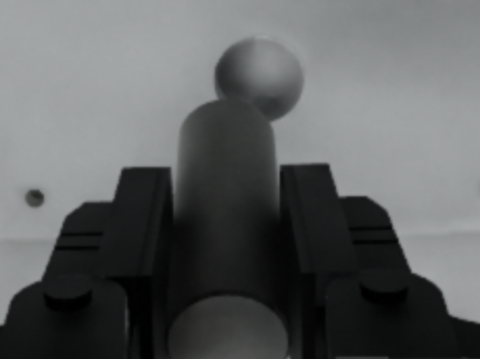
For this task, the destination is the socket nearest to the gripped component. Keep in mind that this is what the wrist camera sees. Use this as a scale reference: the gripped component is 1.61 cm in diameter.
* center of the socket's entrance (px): (259, 80)
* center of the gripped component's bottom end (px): (226, 140)
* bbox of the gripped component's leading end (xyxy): [178, 97, 274, 181]
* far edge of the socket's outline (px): (259, 122)
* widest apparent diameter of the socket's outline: 90 px
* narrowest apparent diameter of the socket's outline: 85 px
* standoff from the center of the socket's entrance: 29.2 mm
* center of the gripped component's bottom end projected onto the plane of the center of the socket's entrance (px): (228, 89)
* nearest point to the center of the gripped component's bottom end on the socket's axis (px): (261, 129)

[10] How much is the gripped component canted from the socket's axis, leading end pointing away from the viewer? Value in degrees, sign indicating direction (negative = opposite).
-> -12

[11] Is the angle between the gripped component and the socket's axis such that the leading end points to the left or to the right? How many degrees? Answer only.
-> left, 1°

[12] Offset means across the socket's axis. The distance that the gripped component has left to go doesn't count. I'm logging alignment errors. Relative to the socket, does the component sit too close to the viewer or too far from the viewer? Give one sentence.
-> It sits too far from the viewer.

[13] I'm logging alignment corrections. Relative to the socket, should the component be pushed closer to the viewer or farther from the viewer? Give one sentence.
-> It should be pushed closer to the viewer.
